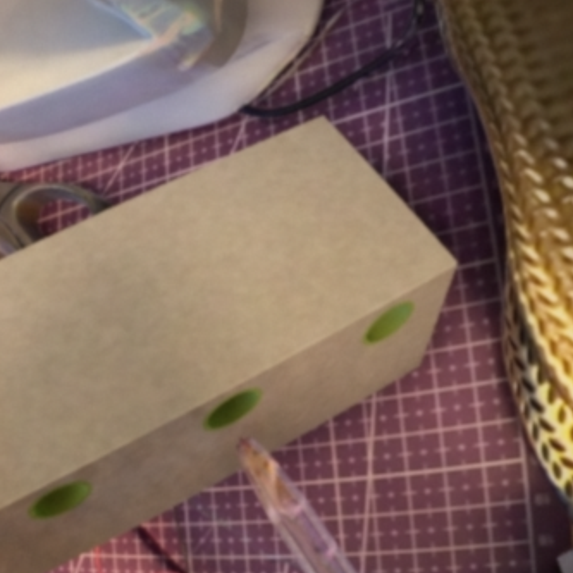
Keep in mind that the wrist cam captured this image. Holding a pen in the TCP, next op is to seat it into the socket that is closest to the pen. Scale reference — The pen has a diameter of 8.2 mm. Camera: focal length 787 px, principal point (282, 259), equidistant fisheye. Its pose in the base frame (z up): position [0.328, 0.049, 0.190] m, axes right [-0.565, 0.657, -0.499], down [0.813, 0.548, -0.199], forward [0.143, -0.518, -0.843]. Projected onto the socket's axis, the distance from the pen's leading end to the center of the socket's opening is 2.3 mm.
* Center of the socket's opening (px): (232, 409)
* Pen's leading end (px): (240, 437)
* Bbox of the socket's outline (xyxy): [207, 391, 257, 427]
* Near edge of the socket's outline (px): (226, 400)
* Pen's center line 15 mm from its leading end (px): (279, 497)
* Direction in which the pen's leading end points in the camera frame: [-0.53, -0.70, 0.47]
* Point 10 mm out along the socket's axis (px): (259, 450)
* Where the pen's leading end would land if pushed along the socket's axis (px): (235, 429)
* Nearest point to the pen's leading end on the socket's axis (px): (238, 418)

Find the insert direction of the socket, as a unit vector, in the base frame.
[-0.20, -0.98, 0.00]

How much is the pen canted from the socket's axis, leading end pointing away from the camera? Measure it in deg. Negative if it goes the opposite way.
0

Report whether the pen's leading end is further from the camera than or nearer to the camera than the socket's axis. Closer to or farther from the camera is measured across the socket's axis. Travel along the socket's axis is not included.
Further

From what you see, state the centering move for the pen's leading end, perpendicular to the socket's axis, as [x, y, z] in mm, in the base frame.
[-5.8, 1.2, 8.0]

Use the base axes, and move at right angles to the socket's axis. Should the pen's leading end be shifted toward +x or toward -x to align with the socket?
-x

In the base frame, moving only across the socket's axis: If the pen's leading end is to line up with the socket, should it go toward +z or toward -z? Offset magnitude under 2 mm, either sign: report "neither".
+z

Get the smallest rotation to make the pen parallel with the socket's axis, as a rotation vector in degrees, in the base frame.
[0, 0, 0]
